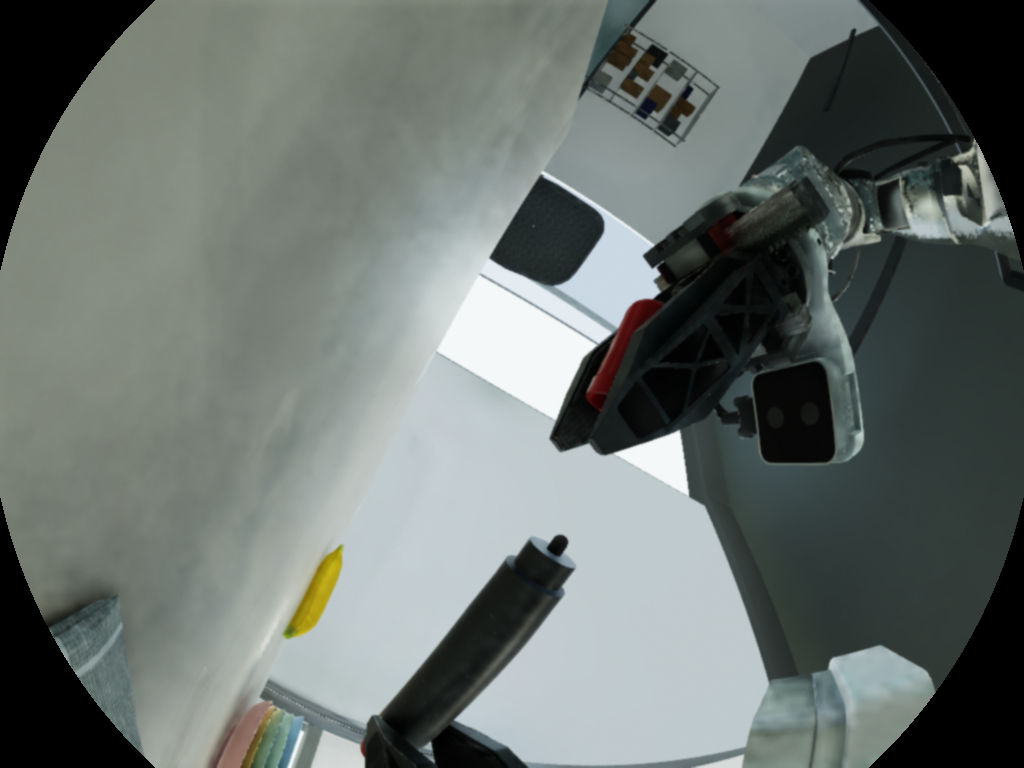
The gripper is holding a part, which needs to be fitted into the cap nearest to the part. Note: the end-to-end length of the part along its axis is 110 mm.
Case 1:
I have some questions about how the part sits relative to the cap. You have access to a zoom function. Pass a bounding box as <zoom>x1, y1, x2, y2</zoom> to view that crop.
<zoom>410, 270, 830, 690</zoom>
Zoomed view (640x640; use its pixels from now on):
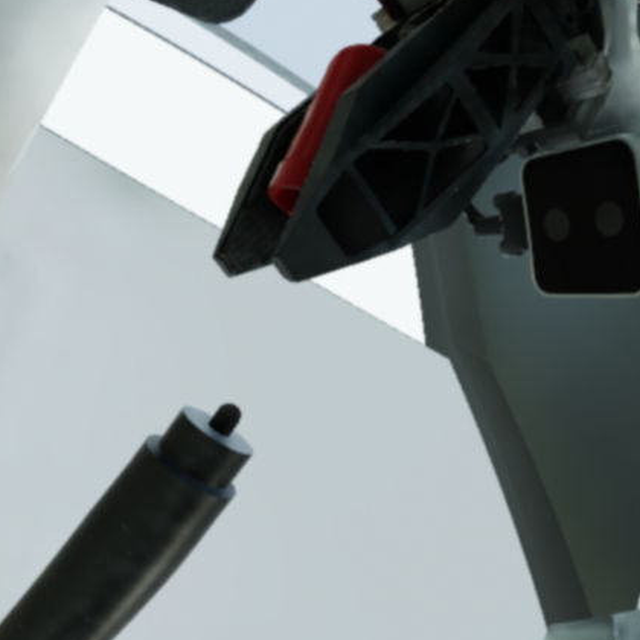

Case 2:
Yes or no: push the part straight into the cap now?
No. Swing the part's tail end 7° to the right and 7° toward the viewer, pivoting on its leading end. Shift the part 2 mm to the left. Then slide it straight in.

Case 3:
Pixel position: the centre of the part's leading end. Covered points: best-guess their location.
[235, 404]

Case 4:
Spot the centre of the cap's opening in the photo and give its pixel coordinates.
[314, 210]

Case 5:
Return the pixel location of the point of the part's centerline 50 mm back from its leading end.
[78, 605]

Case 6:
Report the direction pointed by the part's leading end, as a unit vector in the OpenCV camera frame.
[0.54, -0.83, 0.10]

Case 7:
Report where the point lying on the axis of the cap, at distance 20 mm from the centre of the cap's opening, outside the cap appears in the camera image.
[266, 314]

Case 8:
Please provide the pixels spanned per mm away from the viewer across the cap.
1.8

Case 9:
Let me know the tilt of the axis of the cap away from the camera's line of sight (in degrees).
72°

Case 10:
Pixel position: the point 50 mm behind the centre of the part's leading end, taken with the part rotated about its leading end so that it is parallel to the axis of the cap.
[97, 637]

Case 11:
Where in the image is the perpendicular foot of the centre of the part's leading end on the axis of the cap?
[224, 399]

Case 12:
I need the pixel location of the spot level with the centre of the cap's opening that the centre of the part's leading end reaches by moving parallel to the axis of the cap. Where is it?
[325, 214]
